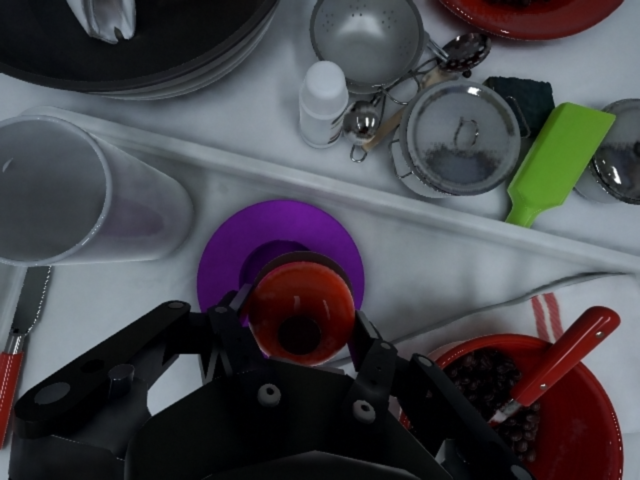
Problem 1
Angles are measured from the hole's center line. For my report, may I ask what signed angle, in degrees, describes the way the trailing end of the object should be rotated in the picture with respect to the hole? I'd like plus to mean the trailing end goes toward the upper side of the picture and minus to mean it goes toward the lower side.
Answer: +16°
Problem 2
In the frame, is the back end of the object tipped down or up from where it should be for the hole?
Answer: down
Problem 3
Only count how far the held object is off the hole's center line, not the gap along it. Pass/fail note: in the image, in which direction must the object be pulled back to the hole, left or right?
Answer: Left
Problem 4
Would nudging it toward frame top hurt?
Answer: No
